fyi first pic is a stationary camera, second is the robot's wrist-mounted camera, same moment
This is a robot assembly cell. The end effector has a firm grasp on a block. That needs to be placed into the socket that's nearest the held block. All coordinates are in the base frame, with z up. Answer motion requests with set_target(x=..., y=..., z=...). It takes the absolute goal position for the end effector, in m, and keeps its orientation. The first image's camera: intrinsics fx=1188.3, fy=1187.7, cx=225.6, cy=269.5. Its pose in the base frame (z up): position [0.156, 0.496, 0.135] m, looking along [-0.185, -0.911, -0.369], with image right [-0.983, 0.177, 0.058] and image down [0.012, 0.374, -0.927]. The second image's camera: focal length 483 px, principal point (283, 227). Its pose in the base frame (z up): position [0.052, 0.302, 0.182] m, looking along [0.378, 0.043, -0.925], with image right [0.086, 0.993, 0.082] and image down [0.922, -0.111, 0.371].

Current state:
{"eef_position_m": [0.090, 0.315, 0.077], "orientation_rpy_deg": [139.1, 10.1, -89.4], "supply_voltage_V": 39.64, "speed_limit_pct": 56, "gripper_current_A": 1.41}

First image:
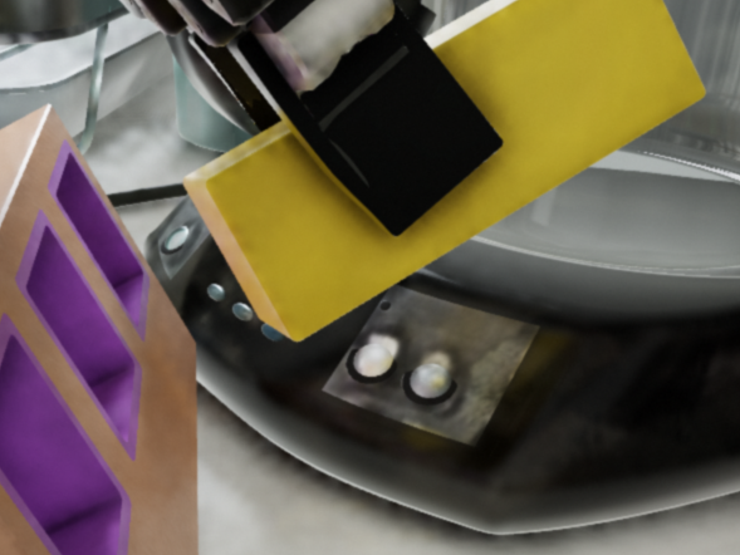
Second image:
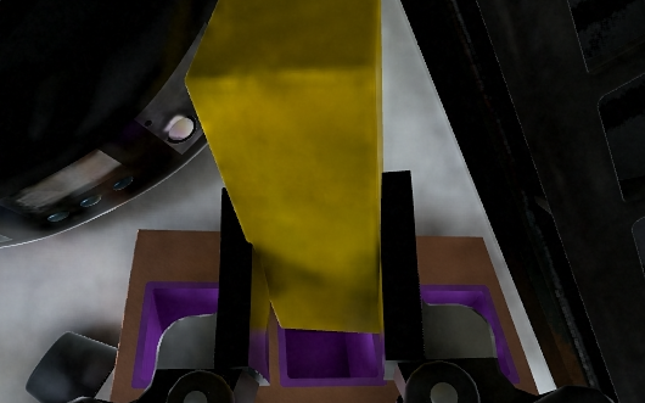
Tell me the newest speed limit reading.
56%
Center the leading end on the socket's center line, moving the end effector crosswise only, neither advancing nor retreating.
set_target(x=0.091, y=0.318, z=0.078)
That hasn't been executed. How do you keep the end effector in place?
set_target(x=0.090, y=0.315, z=0.077)
